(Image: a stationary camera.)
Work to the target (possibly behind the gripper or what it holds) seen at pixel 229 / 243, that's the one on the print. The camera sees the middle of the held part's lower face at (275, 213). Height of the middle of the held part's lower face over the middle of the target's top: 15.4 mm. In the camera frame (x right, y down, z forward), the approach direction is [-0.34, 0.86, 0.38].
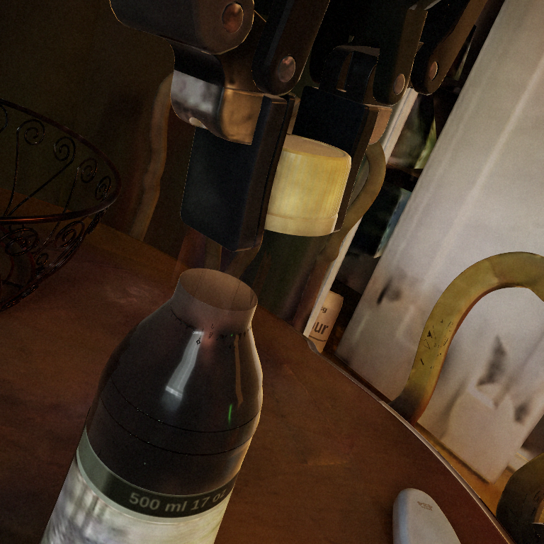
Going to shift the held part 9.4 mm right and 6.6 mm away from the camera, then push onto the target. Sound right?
No. That move goes the wrong way. Swing the held part's rear end 7° right, pivoting on its bottom. Shift the held part 9.4 mm left and 6.6 mm away from the camera. Then slide it straight on.
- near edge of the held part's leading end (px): (270, 231)
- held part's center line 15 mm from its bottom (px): (287, 160)
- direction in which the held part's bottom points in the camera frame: [-0.22, 0.91, 0.36]
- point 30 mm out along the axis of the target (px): (263, 147)
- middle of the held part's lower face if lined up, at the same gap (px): (246, 195)
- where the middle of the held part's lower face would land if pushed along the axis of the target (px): (257, 262)
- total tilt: 7°
